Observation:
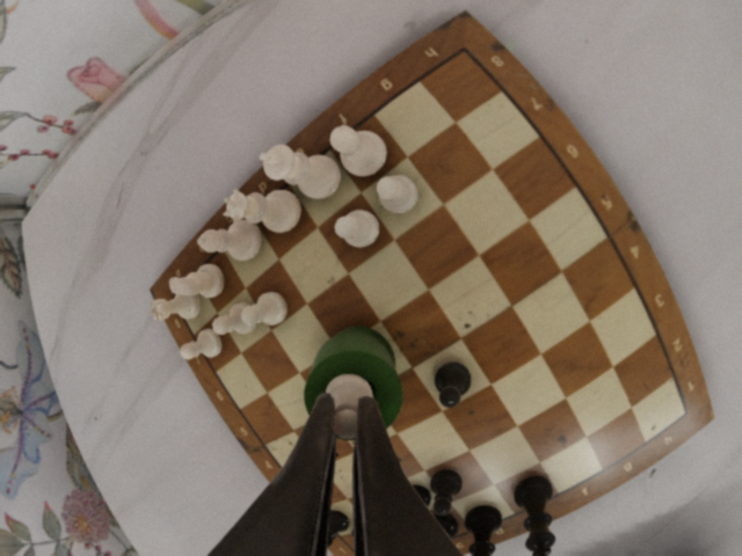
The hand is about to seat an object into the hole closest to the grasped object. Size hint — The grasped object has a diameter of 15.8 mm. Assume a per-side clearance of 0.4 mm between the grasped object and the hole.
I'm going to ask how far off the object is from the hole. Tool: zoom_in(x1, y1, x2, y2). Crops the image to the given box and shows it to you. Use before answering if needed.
zoom_in(300, 330, 420, 450)
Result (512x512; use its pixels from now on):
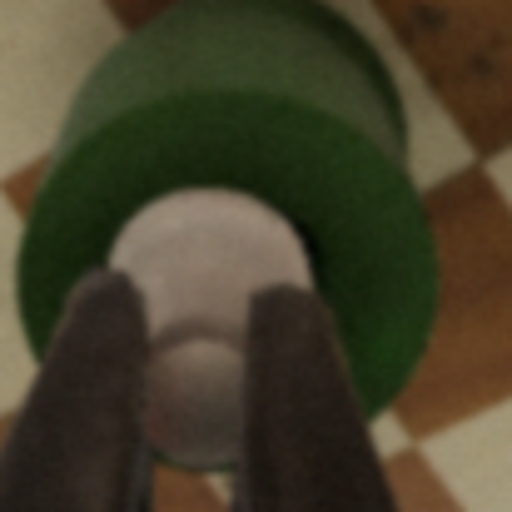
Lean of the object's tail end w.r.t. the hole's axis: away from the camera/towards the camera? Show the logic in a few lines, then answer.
If it were straight, the object would be seen about 22° from end-on
It's seen about 26° from end-on
Its tail end leans 26 - 22 = 4° away from the camera, so its leading end points towards the camera
Answer: Away
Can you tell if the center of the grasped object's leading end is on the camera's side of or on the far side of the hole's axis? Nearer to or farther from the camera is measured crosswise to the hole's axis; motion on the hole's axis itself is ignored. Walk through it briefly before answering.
Leading end at [208, 278], hole at [227, 293]
Gap along the axis ≈ 1.0 mm
Pushed straight in, it lands at [208, 273]
Its miss has a component of 20.2 px towards the camera
Scale that way ≈ 11.56 px/mm
Offset = 20.2 / 11.56 = 1.7 mm
Answer: Camera's side
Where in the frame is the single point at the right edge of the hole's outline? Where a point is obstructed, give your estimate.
[332, 294]
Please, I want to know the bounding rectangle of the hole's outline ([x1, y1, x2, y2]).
[123, 196, 332, 386]
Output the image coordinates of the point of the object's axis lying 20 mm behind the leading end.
[202, 407]
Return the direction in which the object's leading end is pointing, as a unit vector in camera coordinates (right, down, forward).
[-0.04, -0.12, 0.99]
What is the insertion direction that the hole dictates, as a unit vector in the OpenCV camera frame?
[-0.05, -0.05, 1.00]
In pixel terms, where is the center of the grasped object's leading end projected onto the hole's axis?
[227, 298]
